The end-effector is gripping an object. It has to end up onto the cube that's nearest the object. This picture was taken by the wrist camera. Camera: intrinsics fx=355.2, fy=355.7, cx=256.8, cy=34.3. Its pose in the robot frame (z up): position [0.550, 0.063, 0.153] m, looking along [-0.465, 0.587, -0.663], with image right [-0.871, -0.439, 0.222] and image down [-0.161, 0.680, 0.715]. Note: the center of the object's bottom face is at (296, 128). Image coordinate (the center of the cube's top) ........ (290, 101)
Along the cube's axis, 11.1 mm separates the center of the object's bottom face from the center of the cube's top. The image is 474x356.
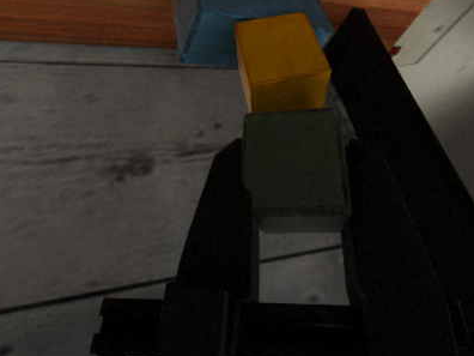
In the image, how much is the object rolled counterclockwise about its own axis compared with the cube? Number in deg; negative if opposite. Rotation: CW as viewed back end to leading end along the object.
12
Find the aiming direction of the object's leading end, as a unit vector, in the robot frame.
[-0.17, -0.20, -0.96]
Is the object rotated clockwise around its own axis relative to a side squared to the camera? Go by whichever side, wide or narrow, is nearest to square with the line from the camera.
No
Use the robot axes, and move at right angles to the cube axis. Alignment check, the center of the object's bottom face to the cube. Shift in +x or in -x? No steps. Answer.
-x
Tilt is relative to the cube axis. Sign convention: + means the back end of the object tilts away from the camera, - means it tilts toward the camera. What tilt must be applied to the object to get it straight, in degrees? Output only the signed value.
-2
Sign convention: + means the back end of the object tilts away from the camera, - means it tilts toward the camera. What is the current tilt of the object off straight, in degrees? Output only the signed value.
+2
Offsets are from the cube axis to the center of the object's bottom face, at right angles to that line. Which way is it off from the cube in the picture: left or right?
Left
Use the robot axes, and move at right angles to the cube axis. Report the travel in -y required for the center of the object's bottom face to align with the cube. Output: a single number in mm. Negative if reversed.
-0.8
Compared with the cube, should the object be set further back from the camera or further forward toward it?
Further back
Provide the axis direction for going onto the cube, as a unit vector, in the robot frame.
[0.00, 0.00, -1.00]
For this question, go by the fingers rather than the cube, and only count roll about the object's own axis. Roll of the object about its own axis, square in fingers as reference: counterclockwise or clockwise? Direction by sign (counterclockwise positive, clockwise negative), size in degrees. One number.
8
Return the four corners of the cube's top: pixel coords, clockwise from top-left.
(249, 86), (333, 69), (323, 113), (252, 129)
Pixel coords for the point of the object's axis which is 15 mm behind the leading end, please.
(298, 175)
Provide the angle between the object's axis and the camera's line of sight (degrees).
68
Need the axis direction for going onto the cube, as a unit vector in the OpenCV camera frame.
[-0.22, -0.72, 0.66]
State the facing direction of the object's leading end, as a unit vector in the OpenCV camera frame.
[0.03, -0.80, 0.60]
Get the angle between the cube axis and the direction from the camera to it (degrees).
60
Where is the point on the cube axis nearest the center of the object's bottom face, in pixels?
(299, 129)
